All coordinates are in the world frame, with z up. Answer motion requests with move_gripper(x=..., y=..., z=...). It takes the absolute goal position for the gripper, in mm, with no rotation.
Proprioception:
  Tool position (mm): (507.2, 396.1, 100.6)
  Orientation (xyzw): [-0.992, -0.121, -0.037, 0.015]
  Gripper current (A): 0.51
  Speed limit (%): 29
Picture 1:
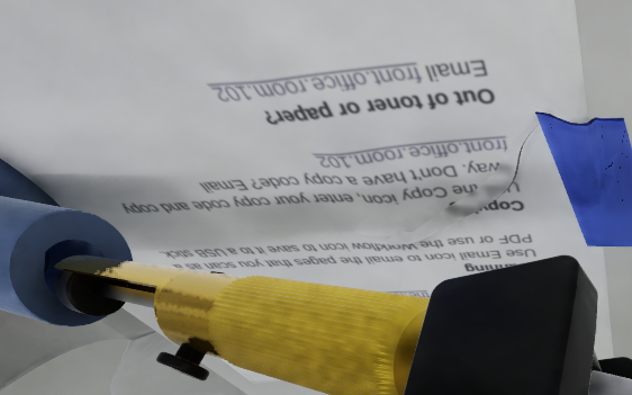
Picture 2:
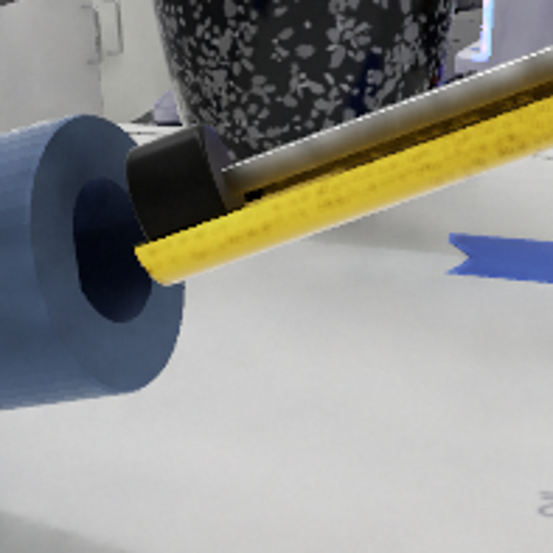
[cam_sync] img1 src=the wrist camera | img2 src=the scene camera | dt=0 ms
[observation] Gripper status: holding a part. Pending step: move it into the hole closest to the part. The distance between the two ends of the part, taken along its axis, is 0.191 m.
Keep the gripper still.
move_gripper(x=507.2, y=396.1, z=100.6)
